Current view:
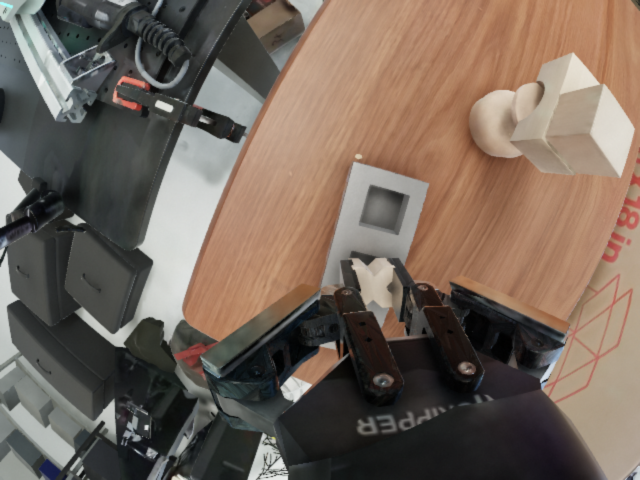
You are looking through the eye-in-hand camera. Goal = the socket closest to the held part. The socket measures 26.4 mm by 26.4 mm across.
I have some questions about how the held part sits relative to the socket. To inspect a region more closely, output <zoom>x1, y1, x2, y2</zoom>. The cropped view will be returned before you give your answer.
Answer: <zoom>310, 210, 410, 310</zoom>
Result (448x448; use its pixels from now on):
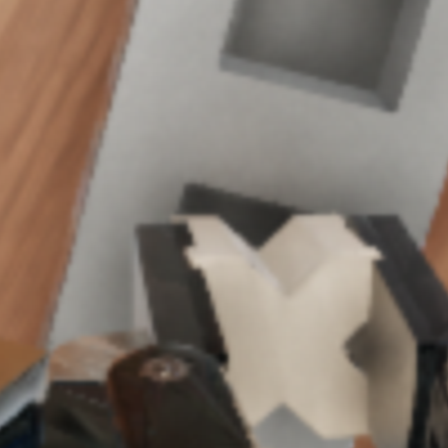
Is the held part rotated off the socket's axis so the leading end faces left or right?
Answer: Left
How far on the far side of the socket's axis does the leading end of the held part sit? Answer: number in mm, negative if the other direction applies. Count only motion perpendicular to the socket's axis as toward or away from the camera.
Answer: 0
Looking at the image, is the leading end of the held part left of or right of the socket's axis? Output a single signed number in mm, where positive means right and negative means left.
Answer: 0
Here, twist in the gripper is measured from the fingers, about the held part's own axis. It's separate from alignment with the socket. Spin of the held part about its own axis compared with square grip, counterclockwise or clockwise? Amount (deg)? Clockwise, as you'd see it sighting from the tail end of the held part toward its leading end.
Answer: Clockwise, 1°
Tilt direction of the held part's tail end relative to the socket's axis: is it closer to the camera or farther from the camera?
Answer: Closer
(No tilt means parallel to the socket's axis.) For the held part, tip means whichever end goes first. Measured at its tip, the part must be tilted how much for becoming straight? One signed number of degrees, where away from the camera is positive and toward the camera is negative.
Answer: -5°
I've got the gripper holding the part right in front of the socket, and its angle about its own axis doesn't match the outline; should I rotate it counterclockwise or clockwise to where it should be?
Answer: Rotate it 15° clockwise.
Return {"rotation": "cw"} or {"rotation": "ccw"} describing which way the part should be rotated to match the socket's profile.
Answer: {"rotation": "cw"}
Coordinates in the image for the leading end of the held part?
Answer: (253,298)
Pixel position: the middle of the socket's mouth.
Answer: (248,288)
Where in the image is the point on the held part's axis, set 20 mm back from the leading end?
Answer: (278,339)
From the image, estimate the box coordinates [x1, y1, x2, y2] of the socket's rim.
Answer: [136, 180, 361, 388]
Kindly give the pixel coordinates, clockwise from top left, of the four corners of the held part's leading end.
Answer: (169,216), (339,213), (333,377), (167,381)
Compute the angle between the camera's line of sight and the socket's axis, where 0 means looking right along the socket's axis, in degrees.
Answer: 21°
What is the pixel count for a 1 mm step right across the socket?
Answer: 6.9
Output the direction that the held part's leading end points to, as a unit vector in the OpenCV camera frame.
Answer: [0.00, -0.13, 0.99]
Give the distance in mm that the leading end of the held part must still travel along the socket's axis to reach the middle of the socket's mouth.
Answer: 5 mm
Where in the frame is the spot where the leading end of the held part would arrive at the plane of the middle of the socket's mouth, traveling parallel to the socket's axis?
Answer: (249,285)
